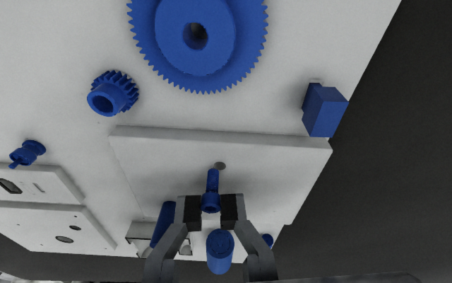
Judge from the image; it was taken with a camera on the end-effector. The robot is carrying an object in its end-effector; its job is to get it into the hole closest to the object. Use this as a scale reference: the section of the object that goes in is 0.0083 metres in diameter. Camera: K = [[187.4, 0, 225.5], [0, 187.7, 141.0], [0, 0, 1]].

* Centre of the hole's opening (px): (219, 166)
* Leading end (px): (213, 171)
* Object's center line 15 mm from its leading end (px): (212, 189)
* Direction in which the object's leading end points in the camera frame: [0.01, -0.70, 0.72]
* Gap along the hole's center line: 3.5 mm
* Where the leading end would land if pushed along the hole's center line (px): (213, 167)
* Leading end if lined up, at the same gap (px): (219, 169)
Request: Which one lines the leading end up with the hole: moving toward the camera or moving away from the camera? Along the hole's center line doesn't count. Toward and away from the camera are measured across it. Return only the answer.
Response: Toward
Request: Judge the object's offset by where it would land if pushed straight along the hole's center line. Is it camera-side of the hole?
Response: No.
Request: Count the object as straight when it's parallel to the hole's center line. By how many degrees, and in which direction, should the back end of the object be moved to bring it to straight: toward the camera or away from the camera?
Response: 4°, toward the camera
